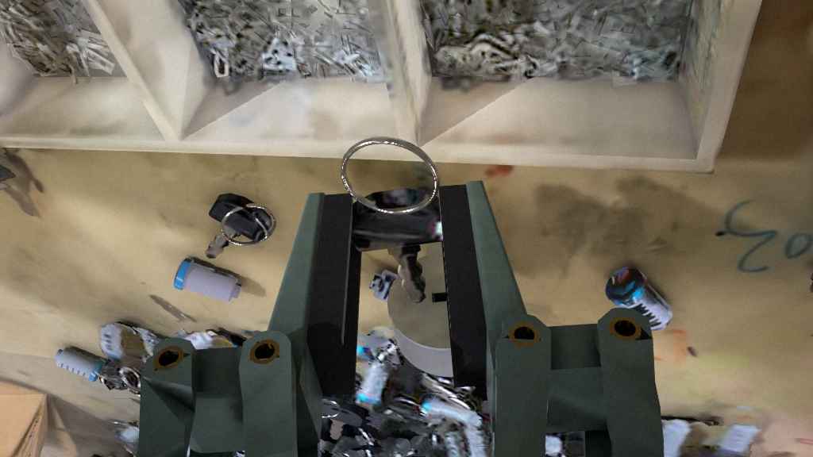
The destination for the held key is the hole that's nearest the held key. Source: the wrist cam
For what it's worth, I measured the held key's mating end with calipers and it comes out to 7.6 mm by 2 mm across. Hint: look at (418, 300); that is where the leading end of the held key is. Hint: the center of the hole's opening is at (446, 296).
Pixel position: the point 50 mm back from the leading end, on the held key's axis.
(393, 208)

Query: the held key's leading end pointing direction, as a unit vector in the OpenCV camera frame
[0.15, 0.58, 0.80]

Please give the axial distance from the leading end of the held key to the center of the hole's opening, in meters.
0.0120 m

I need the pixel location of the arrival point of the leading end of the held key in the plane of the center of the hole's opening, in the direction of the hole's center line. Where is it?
(423, 320)

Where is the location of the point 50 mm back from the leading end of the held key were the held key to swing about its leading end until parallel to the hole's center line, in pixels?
(393, 194)

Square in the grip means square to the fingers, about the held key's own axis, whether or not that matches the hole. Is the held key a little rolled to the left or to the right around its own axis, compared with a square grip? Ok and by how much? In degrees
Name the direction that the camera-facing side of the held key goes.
Right, 1°

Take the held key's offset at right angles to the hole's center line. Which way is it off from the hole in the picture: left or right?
Left

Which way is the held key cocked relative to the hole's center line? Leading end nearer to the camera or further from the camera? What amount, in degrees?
Further, 6°

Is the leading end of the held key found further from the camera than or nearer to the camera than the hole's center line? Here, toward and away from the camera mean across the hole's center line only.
Nearer
